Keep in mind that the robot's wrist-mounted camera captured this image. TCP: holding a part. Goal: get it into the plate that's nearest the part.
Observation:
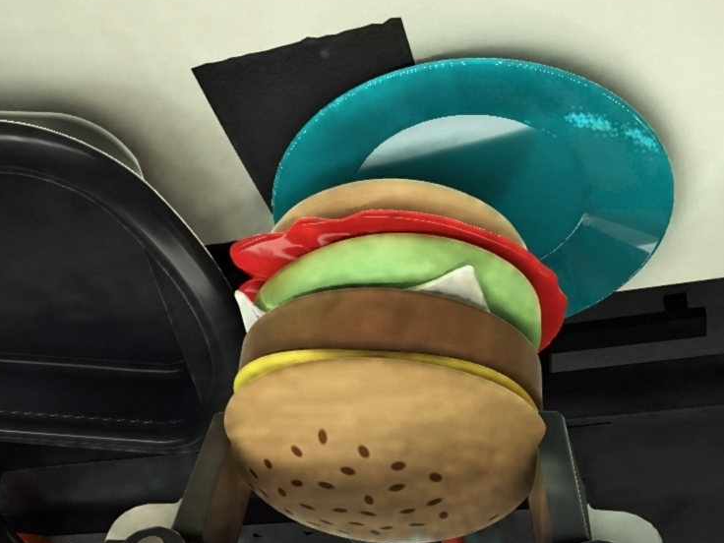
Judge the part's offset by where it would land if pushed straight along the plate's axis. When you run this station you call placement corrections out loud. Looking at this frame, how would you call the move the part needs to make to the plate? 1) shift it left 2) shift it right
2
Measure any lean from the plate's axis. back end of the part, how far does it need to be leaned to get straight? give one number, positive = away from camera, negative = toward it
-5°
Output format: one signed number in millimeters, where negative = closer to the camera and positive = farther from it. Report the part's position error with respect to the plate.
-2.1
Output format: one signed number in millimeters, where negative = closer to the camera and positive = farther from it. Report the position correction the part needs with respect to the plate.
2.1
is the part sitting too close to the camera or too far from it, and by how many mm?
too close to the camera, 2.1 mm
